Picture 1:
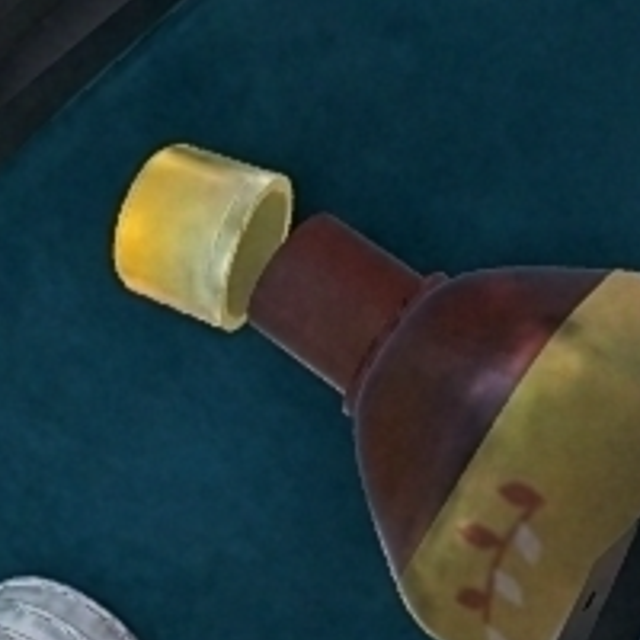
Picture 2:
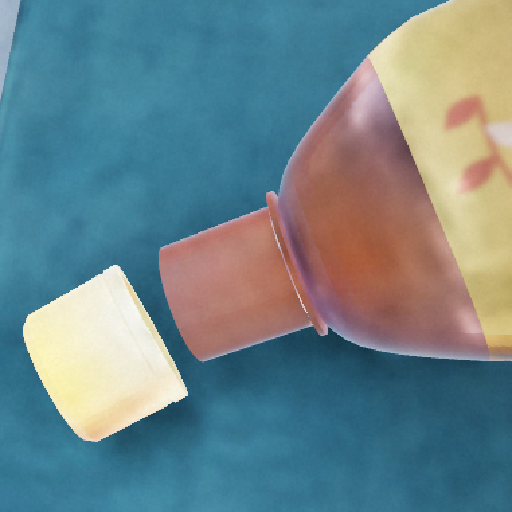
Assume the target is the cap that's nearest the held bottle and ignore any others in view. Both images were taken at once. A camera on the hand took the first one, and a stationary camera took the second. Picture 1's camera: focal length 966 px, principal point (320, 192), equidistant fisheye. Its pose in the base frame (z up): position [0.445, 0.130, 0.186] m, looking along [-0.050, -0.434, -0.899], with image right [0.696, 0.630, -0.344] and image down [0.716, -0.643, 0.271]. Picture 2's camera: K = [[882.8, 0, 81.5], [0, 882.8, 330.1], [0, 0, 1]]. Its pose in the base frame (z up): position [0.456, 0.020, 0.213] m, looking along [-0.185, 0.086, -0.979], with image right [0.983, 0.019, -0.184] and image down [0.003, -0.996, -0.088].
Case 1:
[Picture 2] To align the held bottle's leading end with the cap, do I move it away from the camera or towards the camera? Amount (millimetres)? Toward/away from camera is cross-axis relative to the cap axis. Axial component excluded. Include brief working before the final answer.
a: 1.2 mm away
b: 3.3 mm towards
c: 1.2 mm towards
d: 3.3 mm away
Picture 2: leading end at (182, 304), cap at (152, 329)
Picture 1: leading end at (291, 269), cap at (257, 254)
Let g be the gap along the axis, d the offset away from picture 2's camera, and s the offset downward in picture 2
s ≈ -1.5 mm
In picture 2 it looks 7.9 mm out along the axis: 1.0 g + 0.05 d = 7.9
In picture 1 it looks 0.6 mm across the axis (down is positive): -0.56 d + 0.83 s = 0.6
Solving: g = 8.1 mm, d = -3.3 mm
Final answer: d

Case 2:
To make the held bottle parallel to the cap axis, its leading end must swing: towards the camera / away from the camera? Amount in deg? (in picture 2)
Towards, 12°

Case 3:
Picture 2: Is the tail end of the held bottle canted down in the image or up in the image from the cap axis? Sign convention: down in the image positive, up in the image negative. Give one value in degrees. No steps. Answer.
8
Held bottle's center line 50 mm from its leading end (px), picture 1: (520, 425)
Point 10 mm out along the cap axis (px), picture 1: (306, 271)
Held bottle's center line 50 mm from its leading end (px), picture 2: (430, 210)
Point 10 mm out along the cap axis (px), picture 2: (194, 306)
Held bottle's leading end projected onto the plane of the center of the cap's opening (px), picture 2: (148, 323)
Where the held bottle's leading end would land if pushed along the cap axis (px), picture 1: (251, 255)

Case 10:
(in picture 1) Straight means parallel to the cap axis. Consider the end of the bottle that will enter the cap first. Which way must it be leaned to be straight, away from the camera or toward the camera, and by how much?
Toward the camera, 6°
